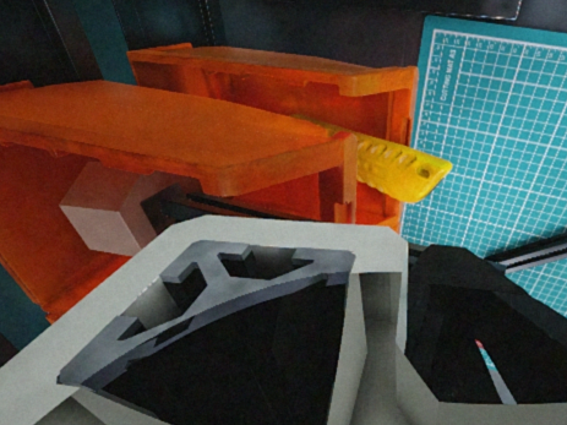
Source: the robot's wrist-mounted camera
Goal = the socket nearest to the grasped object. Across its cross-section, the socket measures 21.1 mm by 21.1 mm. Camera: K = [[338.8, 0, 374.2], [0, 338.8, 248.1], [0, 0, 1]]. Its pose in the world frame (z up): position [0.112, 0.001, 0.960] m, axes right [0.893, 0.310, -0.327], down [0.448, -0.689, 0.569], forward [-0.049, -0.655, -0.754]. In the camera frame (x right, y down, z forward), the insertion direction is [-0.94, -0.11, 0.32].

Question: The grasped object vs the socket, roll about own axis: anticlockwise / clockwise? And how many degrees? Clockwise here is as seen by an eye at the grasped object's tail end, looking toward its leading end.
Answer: clockwise, 16°

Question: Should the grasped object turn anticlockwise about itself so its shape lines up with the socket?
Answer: yes

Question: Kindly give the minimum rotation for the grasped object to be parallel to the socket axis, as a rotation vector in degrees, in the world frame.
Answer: [-2, 4, 5]

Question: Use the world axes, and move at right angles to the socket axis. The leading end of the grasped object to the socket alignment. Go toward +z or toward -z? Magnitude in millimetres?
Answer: +z, 2.5 mm

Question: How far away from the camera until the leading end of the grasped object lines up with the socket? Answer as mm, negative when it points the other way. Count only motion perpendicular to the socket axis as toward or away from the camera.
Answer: -3.7

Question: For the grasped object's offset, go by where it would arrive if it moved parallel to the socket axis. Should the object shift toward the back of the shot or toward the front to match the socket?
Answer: Toward the front

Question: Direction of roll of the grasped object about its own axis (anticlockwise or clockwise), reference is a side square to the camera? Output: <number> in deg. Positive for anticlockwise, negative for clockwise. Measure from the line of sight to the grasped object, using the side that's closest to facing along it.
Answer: 27

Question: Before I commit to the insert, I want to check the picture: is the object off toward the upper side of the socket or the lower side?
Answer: It's off toward the lower side in the picture.

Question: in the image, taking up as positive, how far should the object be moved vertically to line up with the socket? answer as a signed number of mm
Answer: +1.0 mm

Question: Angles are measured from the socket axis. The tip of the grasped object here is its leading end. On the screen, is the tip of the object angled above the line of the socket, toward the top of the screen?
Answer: Yes

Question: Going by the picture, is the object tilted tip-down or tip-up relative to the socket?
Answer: tip-up

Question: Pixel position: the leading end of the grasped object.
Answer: (183, 216)

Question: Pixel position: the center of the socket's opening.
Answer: (170, 212)

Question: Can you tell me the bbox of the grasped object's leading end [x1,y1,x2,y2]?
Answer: [159, 191, 203, 242]

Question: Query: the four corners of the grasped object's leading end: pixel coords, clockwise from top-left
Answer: (159, 199), (199, 191), (203, 230), (165, 242)

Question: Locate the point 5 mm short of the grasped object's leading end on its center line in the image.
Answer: (191, 218)

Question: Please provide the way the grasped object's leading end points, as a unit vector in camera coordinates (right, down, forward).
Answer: [-0.92, -0.23, 0.33]

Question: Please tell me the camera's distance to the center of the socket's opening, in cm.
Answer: 18.0 cm

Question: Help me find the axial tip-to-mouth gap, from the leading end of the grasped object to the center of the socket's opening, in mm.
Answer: 3.4 mm

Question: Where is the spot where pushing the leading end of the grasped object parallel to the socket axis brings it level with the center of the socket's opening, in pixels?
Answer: (177, 215)

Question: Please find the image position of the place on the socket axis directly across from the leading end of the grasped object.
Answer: (176, 213)
